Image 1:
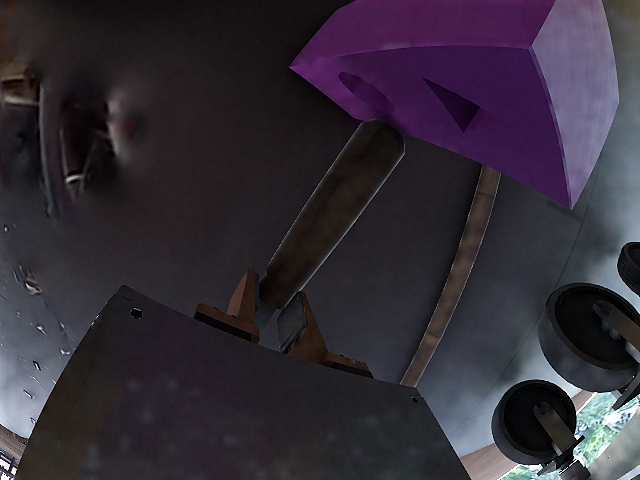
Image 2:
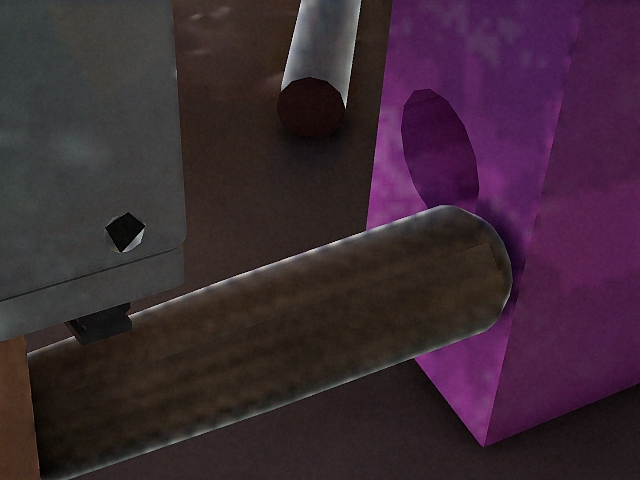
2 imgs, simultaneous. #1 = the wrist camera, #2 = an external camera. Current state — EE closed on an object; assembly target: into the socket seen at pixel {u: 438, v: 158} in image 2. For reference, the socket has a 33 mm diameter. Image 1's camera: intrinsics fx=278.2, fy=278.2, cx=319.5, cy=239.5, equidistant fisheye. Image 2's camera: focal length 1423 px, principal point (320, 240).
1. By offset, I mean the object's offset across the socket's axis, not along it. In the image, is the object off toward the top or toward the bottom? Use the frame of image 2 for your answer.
Bottom
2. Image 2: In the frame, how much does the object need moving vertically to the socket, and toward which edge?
24.9 mm, toward the top edge
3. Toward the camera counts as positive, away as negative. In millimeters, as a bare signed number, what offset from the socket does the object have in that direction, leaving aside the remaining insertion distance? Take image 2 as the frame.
12.6
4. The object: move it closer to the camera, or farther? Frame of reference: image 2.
Farther
